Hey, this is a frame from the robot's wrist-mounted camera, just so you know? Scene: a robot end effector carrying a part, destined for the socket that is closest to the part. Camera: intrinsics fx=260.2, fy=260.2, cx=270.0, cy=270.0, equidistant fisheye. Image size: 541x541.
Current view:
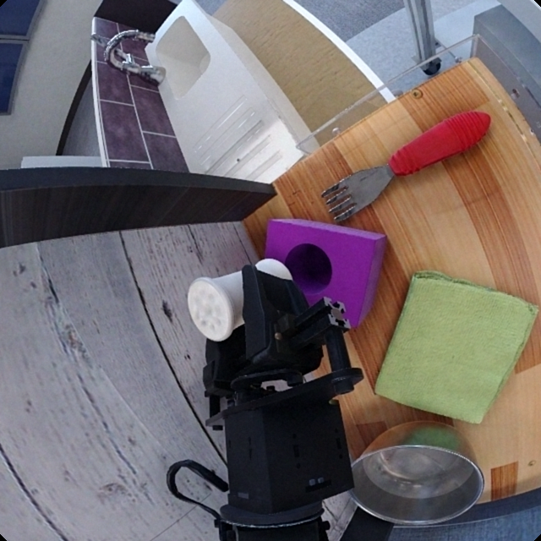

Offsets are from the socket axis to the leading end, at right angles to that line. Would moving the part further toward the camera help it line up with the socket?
Yes
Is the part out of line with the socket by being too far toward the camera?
No
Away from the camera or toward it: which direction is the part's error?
Away from the camera.
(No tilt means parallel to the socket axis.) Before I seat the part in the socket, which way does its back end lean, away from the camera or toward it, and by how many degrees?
Away from the camera, by 3 degrees.
